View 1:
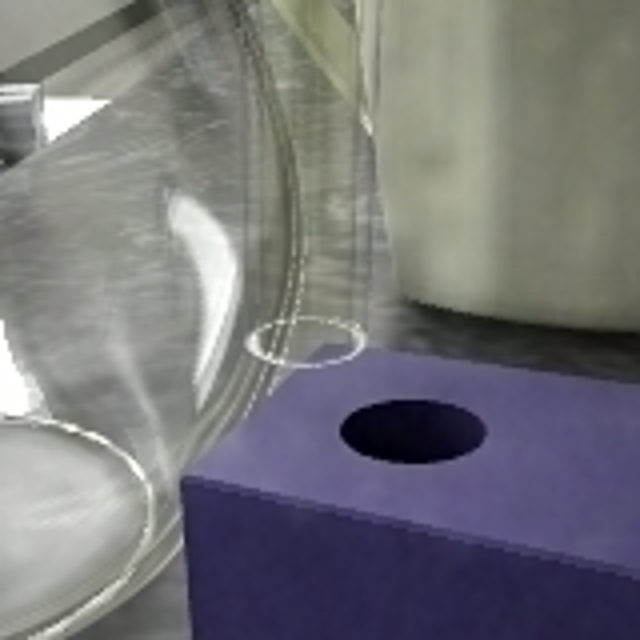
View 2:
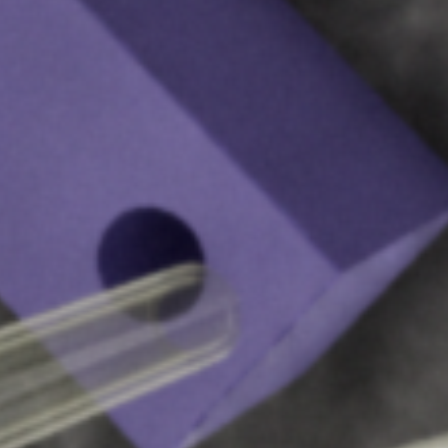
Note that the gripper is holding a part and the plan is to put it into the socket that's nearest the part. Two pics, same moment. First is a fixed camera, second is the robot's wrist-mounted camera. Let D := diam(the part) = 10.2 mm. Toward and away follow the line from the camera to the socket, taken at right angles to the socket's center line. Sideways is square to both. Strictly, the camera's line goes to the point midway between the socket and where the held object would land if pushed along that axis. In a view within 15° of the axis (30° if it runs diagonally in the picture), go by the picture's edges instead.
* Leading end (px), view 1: (305, 341)
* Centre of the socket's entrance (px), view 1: (412, 430)
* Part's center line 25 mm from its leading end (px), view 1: (309, 39)
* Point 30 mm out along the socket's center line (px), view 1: (418, 76)
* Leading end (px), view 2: (194, 314)
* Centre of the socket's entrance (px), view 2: (151, 265)
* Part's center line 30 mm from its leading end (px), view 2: (63, 366)
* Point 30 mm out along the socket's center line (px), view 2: (24, 328)
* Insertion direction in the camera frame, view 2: [0.39, -0.09, 0.92]
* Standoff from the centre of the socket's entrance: 9 mm
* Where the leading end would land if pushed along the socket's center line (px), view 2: (227, 296)
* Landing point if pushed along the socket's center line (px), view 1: (307, 433)

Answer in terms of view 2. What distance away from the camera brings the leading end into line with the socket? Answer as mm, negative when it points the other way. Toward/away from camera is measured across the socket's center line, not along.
6

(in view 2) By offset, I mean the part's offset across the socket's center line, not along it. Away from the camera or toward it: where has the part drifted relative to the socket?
Toward it

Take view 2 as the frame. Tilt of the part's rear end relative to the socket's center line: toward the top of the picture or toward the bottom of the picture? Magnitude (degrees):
Up, 3.2°

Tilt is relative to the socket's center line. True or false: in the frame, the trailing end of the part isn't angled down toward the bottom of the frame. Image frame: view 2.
True

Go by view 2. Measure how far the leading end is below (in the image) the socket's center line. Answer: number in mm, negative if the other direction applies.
6

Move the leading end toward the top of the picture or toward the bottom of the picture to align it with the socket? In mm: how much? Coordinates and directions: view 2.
Up, 6 mm
